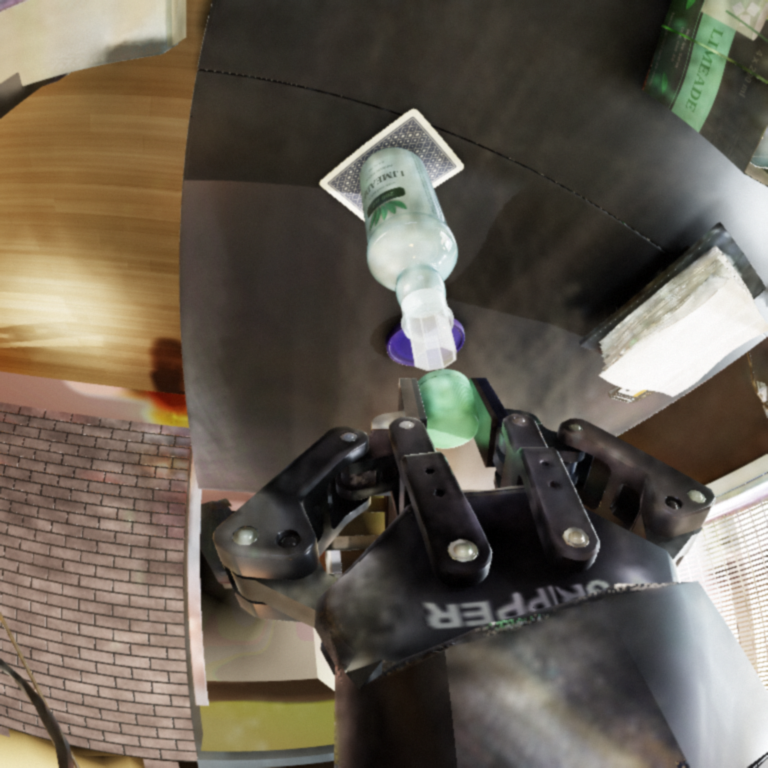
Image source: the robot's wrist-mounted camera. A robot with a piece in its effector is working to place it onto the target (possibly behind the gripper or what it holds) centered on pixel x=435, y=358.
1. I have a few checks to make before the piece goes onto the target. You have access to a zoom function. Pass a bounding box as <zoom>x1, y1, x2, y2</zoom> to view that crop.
<zoom>370, 320, 500, 450</zoom>
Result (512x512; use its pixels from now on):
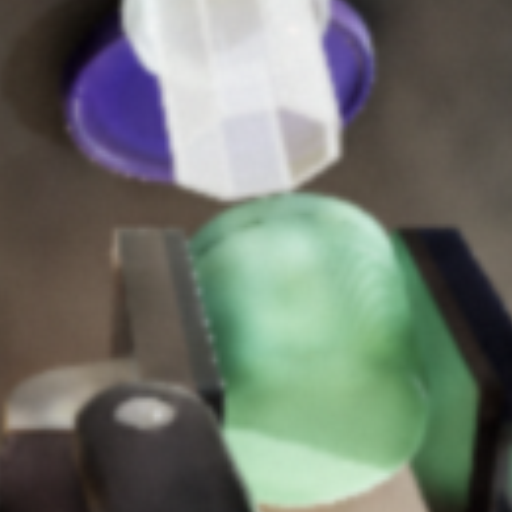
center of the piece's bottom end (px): (283,277)
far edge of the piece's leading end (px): (297,352)
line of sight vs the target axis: 58 deg
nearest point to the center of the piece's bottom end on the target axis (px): (281,269)
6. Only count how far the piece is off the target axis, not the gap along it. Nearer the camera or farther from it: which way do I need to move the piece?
Nearer the camera.
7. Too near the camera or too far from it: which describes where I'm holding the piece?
Too far from it.
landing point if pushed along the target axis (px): (259,161)
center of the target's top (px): (257,152)
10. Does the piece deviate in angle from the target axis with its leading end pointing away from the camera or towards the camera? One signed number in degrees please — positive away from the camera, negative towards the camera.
+18
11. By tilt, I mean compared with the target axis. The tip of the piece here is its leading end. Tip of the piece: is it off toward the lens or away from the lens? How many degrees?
Away from the lens, 18°
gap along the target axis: 15.4 mm
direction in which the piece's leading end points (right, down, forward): [-0.03, -0.68, 0.73]
